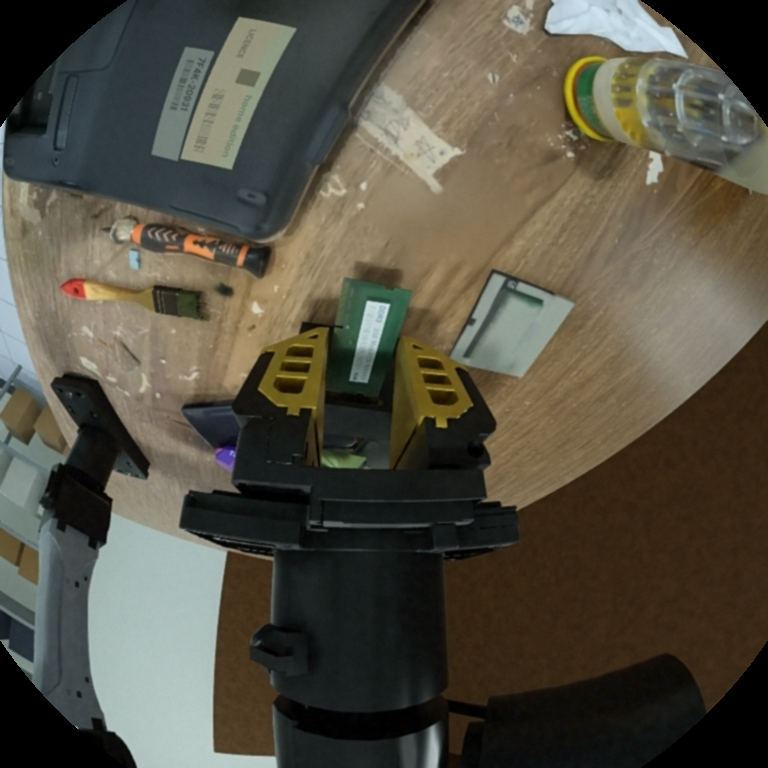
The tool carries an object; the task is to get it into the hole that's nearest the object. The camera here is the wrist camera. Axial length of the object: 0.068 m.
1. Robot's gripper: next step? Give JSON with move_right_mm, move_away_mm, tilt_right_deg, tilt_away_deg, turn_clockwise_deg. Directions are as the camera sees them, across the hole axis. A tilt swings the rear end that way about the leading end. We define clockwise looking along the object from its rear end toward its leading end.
{"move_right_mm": 0.0, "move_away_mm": -1.7, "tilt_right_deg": 1, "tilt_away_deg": -2, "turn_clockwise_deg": 0}
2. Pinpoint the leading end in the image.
(351, 393)
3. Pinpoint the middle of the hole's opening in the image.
(349, 398)
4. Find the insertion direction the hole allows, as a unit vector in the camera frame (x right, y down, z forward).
[-0.25, 0.67, 0.69]
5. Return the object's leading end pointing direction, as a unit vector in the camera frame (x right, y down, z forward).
[-0.24, 0.70, 0.67]
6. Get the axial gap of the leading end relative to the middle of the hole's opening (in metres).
0.002 m
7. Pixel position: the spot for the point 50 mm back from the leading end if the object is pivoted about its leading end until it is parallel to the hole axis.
(371, 321)
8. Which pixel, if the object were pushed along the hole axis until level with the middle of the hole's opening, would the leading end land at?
(350, 395)
